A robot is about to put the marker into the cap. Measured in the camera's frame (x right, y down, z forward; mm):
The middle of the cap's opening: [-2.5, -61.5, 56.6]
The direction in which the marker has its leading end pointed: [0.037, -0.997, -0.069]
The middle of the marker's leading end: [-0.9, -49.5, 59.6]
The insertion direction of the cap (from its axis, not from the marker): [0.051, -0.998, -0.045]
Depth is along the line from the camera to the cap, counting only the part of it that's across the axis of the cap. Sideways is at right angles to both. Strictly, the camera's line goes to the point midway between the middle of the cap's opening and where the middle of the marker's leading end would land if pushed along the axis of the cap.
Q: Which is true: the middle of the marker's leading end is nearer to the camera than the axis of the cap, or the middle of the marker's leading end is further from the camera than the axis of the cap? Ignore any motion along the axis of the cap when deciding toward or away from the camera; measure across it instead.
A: Further
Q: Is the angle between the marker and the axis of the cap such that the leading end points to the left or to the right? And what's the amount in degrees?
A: 0.9 degrees left
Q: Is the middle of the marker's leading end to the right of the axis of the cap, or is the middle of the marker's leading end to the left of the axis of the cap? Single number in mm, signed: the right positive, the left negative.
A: 2.4
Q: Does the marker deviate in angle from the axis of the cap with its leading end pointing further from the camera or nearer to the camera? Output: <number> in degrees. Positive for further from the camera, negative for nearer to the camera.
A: -1.3
